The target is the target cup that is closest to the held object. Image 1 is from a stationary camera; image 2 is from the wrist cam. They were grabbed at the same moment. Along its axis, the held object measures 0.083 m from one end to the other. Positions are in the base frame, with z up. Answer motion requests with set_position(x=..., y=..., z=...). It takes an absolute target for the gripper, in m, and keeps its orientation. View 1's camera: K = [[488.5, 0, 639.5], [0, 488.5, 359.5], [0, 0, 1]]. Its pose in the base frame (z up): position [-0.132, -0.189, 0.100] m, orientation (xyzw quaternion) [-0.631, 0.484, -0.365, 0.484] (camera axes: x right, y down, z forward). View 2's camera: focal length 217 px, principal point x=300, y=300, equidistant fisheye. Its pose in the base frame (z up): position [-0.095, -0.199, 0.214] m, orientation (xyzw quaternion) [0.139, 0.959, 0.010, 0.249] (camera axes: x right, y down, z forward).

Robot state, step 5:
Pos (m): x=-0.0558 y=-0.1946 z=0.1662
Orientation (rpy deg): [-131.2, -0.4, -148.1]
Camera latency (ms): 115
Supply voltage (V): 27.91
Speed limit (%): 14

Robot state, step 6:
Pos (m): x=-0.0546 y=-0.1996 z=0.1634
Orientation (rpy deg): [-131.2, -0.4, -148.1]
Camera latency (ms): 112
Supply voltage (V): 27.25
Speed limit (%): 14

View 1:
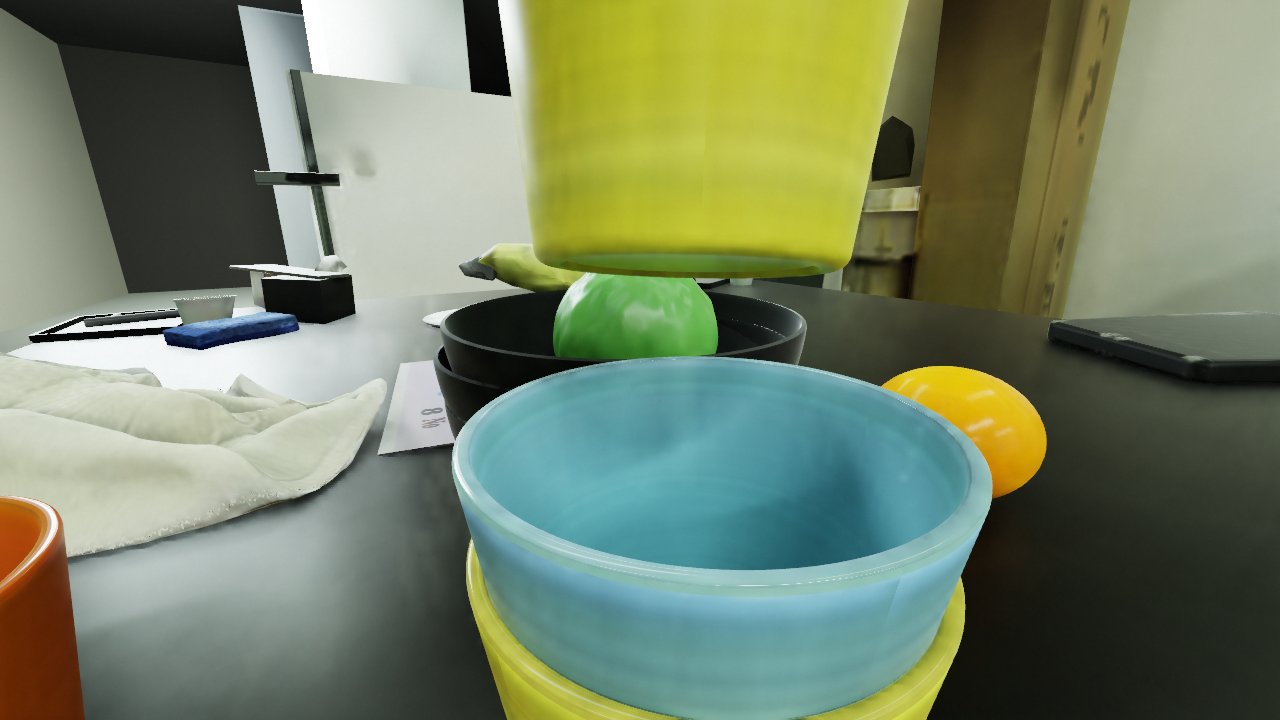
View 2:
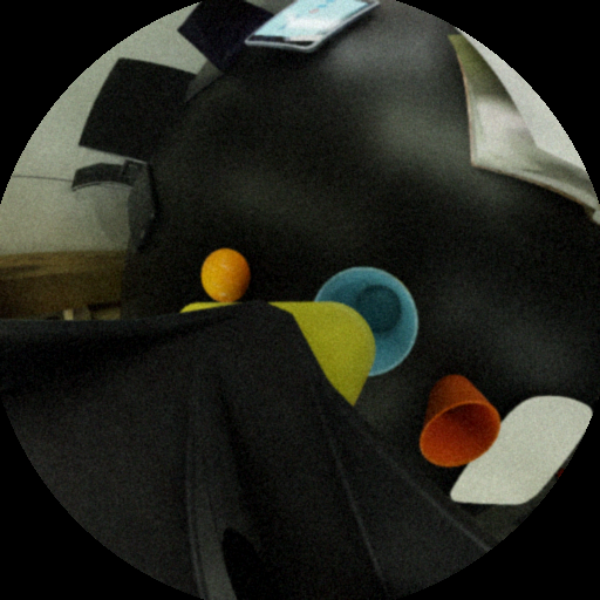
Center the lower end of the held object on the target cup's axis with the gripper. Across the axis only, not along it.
set_position(x=-0.0691, y=-0.2053, z=0.1634)
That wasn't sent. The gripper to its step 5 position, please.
set_position(x=-0.0558, y=-0.1946, z=0.1662)
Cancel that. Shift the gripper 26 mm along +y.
set_position(x=-0.0546, y=-0.1736, z=0.1634)
